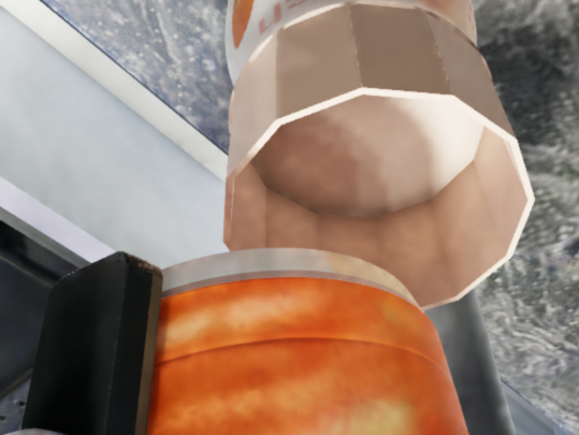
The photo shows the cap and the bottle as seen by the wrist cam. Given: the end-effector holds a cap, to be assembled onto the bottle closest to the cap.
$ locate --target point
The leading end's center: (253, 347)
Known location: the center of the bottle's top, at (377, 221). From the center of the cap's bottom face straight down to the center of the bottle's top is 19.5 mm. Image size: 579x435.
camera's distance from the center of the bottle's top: 14.8 cm
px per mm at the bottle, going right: 4.8
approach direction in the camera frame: [-0.07, -0.63, 0.77]
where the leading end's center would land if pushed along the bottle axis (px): (256, 274)
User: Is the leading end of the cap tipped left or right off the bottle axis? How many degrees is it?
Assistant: left, 5.5°
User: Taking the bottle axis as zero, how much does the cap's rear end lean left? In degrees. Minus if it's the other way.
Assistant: -5.5
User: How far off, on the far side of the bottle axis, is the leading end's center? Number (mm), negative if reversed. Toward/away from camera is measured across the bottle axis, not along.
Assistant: 14.0
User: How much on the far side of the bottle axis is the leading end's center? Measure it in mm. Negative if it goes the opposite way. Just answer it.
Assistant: 14.0
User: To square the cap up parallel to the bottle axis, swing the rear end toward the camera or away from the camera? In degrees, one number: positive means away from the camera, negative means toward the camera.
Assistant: -9.6
